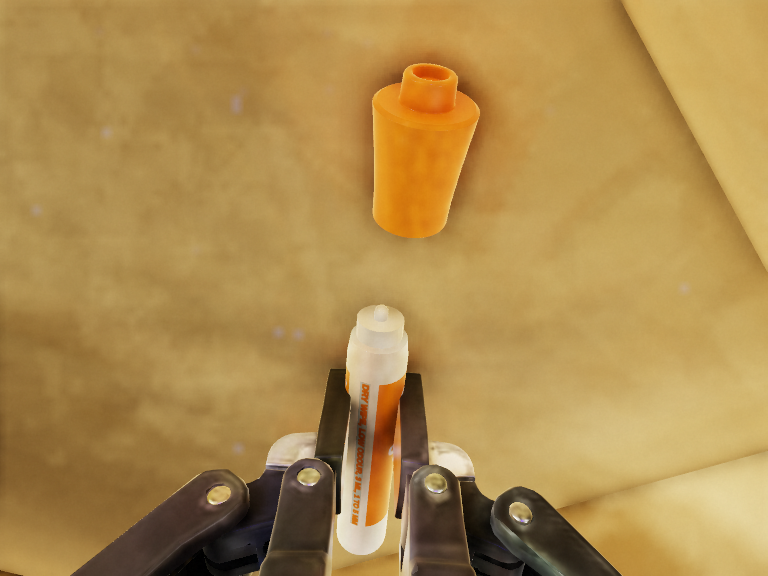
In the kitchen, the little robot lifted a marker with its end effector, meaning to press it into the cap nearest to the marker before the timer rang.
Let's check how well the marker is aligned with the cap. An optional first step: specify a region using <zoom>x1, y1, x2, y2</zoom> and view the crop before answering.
<zoom>210, 90, 560, 440</zoom>
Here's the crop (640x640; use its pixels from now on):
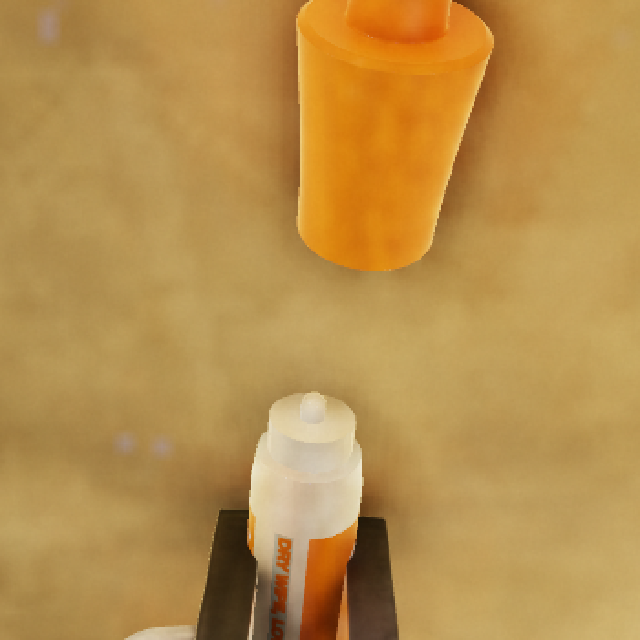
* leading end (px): (314, 394)
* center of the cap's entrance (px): (365, 228)
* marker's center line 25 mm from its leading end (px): (302, 525)
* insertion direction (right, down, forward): [0.09, -0.71, -0.70]
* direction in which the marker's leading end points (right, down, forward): [0.08, -0.85, -0.52]

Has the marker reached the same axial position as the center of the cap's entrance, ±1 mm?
no
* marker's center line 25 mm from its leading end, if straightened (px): (301, 499)
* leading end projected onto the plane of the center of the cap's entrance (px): (338, 202)
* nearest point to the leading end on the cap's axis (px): (335, 420)

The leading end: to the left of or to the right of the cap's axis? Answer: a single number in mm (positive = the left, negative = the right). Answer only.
3.5

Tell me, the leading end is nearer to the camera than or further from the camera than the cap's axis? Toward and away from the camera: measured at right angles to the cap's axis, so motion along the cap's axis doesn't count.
further

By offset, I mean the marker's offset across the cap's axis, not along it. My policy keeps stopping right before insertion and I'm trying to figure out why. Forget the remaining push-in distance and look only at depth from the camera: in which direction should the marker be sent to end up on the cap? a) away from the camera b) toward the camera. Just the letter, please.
b

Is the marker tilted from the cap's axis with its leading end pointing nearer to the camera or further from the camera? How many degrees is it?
further, 13.0°

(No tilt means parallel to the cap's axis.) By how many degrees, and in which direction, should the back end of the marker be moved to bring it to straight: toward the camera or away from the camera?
13.0°, away from the camera

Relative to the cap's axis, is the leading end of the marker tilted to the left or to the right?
left
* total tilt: 13.1°
